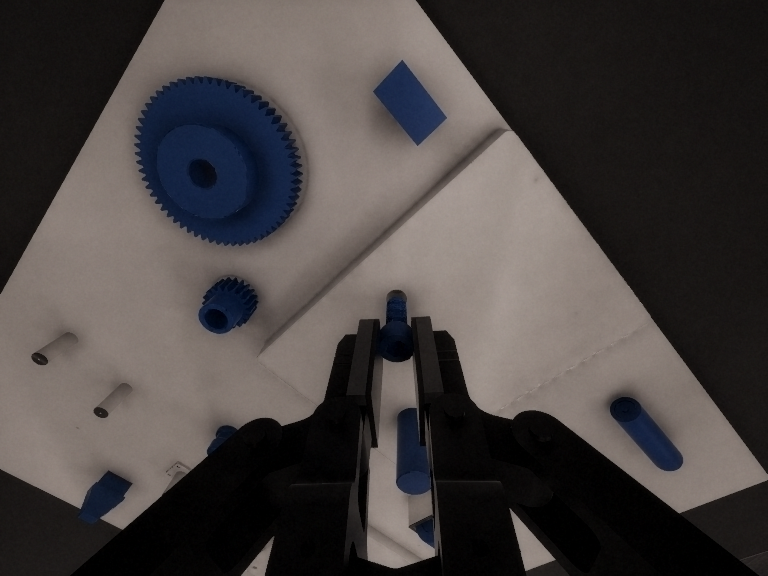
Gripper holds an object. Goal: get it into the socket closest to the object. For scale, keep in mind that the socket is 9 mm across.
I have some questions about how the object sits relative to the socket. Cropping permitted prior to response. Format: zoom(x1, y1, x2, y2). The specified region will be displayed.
zoom(340, 260, 440, 360)
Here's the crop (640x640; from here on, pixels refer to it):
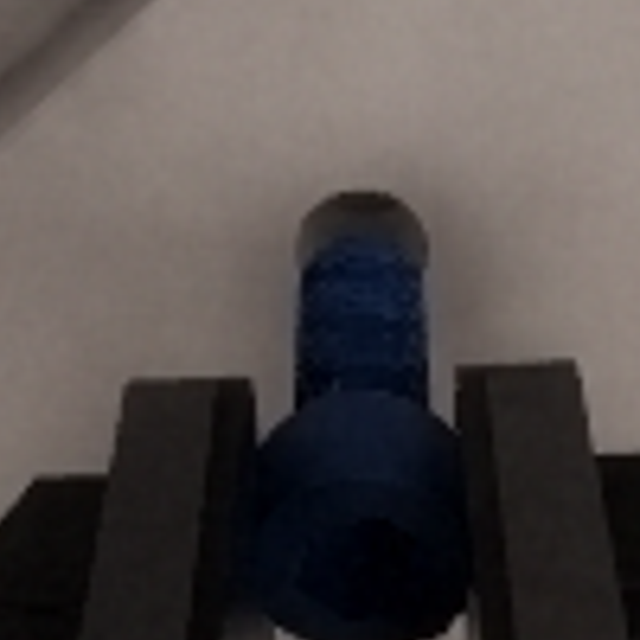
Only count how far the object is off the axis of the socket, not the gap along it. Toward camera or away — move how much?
0.8 mm away from the camera.
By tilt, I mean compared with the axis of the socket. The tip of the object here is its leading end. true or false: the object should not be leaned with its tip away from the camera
false
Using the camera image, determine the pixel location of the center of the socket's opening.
x=361, y=250
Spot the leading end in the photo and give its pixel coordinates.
x=361, y=285
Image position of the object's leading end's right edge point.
x=424, y=287
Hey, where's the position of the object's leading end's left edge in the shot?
x=297, y=283
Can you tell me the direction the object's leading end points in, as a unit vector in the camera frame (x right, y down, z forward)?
[0.04, -0.51, 0.86]
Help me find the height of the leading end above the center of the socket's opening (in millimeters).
6.3 mm
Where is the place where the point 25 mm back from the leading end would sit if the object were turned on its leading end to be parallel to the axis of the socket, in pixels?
x=352, y=505
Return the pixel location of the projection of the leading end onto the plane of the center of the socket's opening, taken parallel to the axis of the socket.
x=362, y=240
